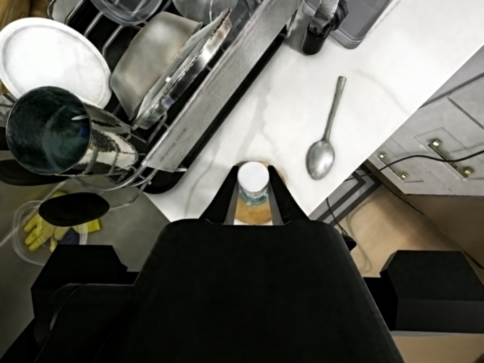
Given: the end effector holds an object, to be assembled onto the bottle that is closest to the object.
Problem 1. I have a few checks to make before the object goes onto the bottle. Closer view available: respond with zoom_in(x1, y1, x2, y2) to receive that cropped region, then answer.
zoom_in(210, 120, 310, 220)
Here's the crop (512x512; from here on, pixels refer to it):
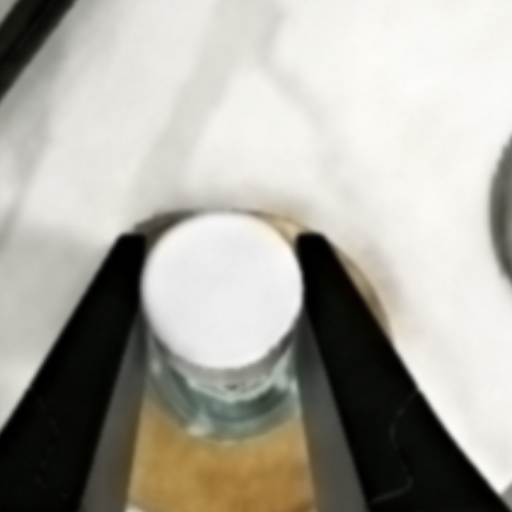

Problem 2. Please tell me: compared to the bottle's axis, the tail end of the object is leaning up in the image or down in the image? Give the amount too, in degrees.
Up, 7 deg

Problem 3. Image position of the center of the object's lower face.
(222, 313)

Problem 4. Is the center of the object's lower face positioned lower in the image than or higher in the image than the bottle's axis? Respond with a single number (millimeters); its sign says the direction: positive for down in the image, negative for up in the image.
-4.9

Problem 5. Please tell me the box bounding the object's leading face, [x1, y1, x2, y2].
[149, 242, 296, 387]

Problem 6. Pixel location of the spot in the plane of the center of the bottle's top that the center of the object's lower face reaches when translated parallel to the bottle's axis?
(222, 314)

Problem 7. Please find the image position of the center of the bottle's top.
(229, 345)

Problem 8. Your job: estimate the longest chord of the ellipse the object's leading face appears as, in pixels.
147 px

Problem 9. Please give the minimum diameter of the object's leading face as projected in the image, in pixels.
144 px

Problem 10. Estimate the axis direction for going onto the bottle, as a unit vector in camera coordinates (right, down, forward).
[0.07, 0.04, 1.00]

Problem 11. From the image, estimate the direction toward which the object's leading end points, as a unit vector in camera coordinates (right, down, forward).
[0.07, 0.17, 0.98]

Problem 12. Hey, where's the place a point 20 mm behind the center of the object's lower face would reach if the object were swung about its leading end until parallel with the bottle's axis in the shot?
(220, 307)

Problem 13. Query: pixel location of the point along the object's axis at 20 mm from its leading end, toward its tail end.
(220, 289)
